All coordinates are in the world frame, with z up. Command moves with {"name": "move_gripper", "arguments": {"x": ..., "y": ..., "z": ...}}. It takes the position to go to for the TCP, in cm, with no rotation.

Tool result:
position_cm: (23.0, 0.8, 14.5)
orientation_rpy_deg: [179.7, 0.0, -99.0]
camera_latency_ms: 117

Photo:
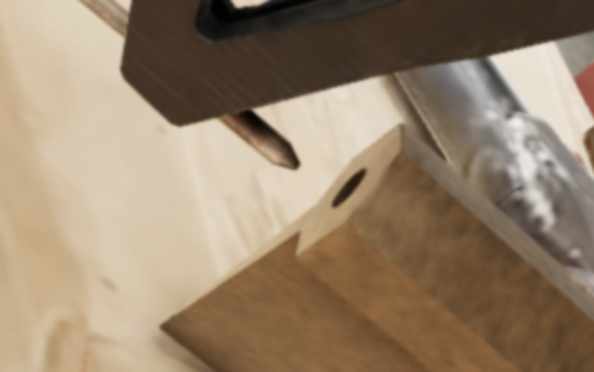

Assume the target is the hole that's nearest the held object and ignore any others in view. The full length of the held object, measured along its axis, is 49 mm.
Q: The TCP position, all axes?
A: (23.0, 0.8, 14.5)

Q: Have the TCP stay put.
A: {"name": "move_gripper", "arguments": {"x": 23.0, "y": 0.8, "z": 14.5}}
